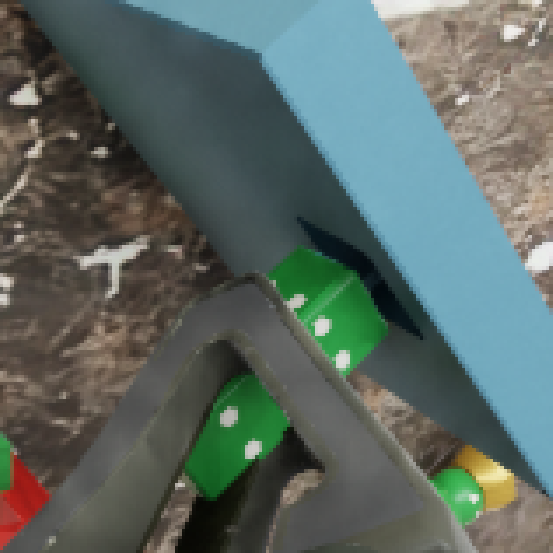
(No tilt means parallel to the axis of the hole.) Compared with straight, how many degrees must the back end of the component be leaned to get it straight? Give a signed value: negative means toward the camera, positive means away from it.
+6°
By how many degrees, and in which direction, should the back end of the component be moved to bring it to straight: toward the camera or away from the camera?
6°, away from the camera
